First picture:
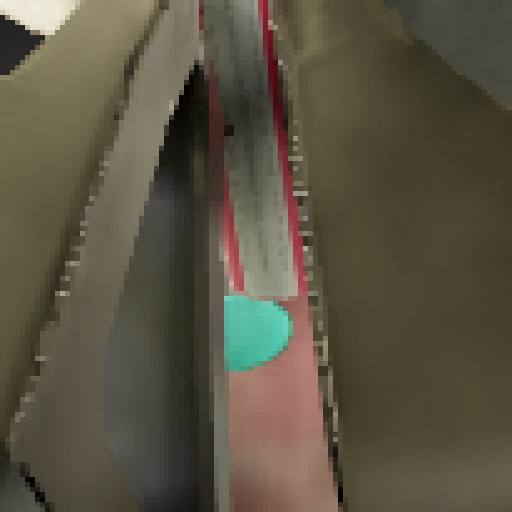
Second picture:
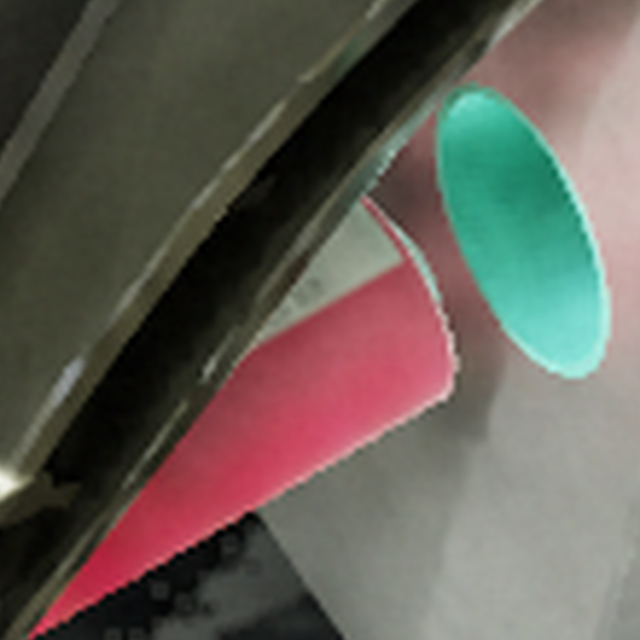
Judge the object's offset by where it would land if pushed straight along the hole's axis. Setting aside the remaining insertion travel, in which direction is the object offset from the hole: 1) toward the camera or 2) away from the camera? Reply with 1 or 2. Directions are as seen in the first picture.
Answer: 2

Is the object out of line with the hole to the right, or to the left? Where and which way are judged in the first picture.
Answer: right

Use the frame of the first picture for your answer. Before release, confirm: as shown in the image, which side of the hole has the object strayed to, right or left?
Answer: Right

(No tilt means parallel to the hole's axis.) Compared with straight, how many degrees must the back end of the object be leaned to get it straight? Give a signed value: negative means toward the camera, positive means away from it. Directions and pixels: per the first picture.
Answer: -10°
